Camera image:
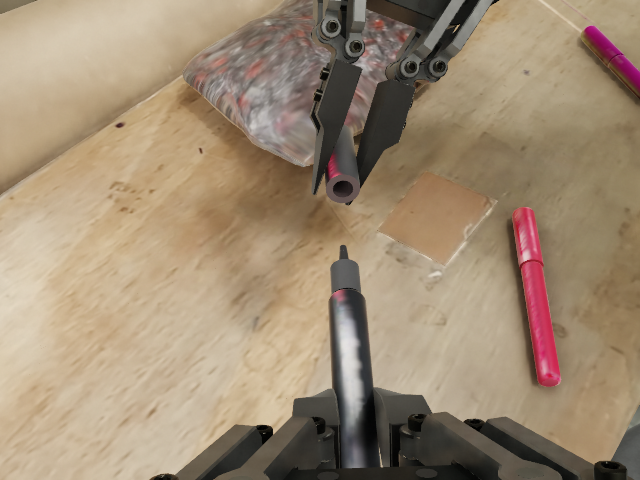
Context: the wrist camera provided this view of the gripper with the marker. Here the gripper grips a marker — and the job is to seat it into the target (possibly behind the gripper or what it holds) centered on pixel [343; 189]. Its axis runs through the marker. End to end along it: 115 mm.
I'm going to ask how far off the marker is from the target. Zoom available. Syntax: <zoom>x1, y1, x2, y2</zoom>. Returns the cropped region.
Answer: <zoom>270, 140, 430, 300</zoom>
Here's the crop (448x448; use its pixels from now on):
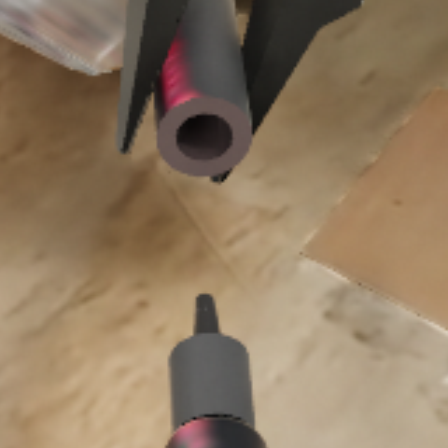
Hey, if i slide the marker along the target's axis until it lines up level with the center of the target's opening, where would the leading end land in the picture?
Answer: [193, 174]
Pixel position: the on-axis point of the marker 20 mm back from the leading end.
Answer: [211, 400]
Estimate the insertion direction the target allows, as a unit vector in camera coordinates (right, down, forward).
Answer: [-0.03, -0.62, 0.78]
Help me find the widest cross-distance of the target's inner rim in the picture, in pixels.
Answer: 58 px
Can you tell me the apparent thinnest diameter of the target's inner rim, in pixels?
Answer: 47 px
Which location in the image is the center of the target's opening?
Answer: [204, 137]
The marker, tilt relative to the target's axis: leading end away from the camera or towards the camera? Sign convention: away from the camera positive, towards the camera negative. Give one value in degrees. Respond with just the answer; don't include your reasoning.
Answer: -7
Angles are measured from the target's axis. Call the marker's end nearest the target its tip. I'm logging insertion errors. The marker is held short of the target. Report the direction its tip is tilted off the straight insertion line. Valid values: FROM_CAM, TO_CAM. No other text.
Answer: TO_CAM
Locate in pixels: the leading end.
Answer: [204, 298]
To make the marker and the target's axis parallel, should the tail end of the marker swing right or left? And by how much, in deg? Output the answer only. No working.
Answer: Right, 1°
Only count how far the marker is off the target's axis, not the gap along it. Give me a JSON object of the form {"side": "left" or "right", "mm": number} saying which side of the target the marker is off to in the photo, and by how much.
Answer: {"side": "left", "mm": 2.4}
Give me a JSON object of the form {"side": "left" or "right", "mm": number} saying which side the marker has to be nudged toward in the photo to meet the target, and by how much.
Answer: {"side": "right", "mm": 2.4}
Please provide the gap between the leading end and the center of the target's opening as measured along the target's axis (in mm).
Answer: 31.8 mm
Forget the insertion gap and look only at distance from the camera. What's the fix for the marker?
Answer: Move it toward the camera.
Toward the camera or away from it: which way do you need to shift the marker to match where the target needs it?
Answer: Toward
